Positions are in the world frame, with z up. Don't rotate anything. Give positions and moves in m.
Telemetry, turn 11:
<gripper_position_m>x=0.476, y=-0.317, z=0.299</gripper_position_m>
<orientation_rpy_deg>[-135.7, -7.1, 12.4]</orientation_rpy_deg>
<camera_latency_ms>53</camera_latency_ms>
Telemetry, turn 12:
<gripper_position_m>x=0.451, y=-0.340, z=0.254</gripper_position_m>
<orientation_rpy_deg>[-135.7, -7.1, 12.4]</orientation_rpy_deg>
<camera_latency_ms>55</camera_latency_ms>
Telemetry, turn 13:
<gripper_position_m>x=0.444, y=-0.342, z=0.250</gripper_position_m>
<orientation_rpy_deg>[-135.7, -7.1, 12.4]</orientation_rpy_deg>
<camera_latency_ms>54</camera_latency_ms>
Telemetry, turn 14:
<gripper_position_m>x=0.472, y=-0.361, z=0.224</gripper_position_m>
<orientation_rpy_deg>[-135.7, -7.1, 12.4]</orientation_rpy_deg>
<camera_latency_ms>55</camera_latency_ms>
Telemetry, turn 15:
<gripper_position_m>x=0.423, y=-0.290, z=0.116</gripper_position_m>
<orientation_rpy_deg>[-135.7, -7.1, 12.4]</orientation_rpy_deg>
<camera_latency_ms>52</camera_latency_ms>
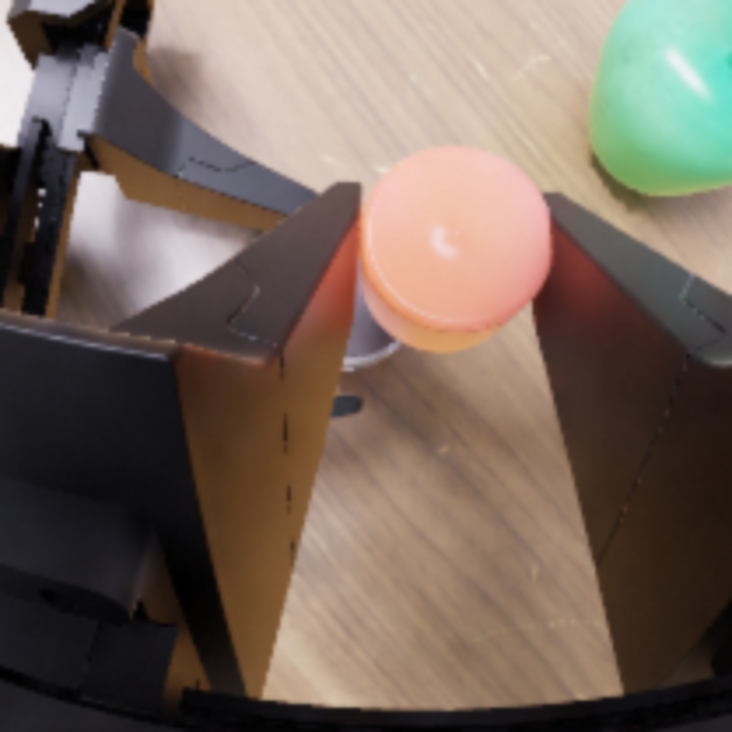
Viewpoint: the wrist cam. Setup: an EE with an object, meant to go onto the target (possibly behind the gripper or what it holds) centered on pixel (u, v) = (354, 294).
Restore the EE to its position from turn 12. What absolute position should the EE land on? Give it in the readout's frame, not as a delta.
x=0.451, y=-0.340, z=0.254
